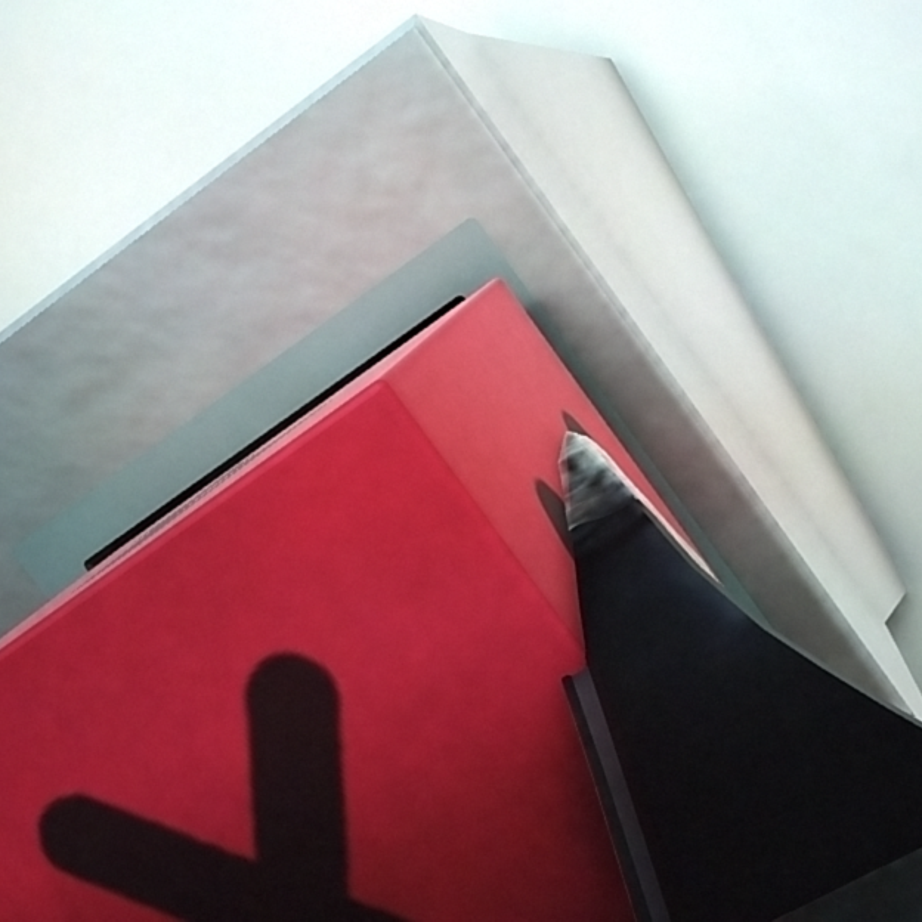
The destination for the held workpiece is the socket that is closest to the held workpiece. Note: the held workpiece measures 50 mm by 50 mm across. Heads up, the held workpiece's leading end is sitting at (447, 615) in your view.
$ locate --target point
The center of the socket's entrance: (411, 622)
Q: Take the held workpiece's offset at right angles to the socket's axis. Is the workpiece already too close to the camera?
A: Yes
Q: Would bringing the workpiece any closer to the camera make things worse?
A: Yes
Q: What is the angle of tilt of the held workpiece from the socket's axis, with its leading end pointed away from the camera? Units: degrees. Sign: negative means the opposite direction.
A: 0.9
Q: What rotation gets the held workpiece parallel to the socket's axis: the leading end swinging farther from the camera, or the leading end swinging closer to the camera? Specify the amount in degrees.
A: 0.9° closer
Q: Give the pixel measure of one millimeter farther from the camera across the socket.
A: 8.6
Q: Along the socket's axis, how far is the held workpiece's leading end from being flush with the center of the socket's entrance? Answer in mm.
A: 5 mm
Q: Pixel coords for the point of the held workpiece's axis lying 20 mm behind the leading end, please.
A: (406, 705)
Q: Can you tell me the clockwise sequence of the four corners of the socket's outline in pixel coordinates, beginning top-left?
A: (81, 563), (461, 293), (746, 682), (366, 914)
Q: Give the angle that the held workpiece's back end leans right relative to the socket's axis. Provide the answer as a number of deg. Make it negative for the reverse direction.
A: -3.3
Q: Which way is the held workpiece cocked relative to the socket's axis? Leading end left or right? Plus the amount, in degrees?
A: 3.3° right
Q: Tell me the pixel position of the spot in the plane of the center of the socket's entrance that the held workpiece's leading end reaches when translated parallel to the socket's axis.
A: (454, 594)
